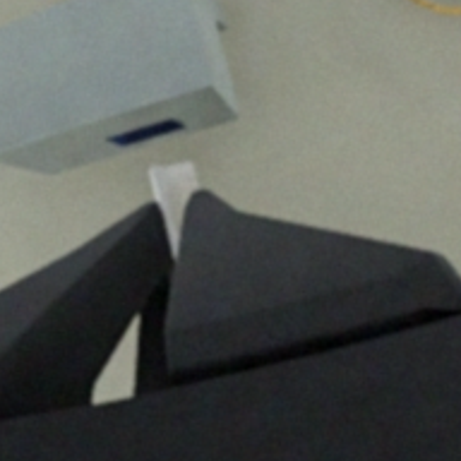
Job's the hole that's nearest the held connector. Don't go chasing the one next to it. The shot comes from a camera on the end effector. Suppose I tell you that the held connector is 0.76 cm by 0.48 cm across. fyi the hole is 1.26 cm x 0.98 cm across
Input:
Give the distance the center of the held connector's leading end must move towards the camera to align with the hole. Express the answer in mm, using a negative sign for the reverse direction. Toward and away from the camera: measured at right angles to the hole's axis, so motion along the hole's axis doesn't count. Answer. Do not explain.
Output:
-1.6

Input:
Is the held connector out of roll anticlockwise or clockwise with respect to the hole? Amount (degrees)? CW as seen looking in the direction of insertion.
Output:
Can't tell exactly from this view: probably between 32° clockwise and 4° clockwise. I'd look again from closer, or from another side.

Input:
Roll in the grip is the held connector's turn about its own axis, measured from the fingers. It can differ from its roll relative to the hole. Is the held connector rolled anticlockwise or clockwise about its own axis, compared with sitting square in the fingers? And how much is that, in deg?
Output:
Can't tell exactly from this view: probably between 32° clockwise and 4° clockwise. A closer look or another angle would help.

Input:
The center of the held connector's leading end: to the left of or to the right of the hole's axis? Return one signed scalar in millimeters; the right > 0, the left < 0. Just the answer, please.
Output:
+2.8

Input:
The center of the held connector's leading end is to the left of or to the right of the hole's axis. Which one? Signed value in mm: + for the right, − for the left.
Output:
+2.8

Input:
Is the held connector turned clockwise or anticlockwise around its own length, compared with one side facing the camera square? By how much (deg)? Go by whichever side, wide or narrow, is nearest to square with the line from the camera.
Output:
Hard to tell from this view: probably between 30° clockwise and 2° clockwise. I'd look again from closer, or from another side.

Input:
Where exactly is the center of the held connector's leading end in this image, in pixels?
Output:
(170, 164)

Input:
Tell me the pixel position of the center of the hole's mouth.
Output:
(147, 133)

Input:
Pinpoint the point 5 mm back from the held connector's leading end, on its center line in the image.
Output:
(176, 190)

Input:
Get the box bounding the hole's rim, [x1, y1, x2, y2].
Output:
[107, 118, 184, 146]

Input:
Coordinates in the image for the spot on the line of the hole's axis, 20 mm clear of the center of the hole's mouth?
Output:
(171, 236)

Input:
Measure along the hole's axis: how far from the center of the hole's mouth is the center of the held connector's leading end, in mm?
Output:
7.1 mm

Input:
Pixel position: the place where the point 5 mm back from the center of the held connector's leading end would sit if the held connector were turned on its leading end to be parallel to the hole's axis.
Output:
(176, 190)

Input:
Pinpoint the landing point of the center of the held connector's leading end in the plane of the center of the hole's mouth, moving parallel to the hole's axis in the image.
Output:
(161, 127)
